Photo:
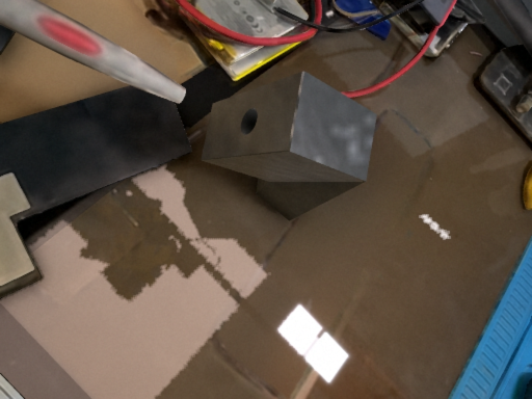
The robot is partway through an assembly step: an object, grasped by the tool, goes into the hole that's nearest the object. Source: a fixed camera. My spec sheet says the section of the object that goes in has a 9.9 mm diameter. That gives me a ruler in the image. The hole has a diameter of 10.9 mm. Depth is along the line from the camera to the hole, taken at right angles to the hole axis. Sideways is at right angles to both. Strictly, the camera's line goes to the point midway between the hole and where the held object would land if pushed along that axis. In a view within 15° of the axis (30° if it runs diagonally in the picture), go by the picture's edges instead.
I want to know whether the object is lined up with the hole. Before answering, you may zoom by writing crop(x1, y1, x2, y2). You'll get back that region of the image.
crop(70, 0, 310, 240)
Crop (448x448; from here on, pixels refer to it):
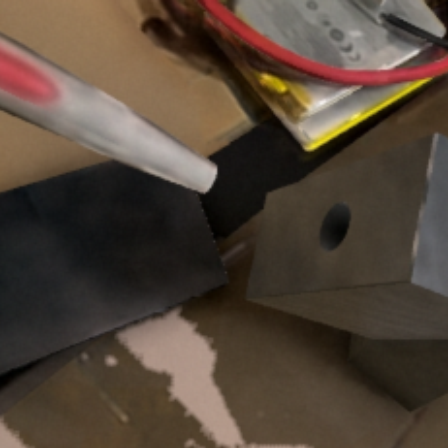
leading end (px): [209, 178]
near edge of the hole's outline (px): [347, 232]
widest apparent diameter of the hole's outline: 52 px
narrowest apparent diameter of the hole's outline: 26 px
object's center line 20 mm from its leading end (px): [108, 127]
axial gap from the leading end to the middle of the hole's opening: 27.6 mm
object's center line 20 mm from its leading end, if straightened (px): [105, 135]
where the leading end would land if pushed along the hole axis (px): [323, 226]

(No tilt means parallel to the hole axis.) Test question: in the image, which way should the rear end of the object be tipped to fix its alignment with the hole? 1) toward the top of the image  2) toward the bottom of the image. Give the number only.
2

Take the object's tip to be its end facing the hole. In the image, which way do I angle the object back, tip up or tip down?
Tip up

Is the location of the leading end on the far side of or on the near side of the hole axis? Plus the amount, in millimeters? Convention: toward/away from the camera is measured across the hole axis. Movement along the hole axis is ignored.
far side, 4.3 mm

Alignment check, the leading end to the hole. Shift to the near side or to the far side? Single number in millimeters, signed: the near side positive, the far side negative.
4.3
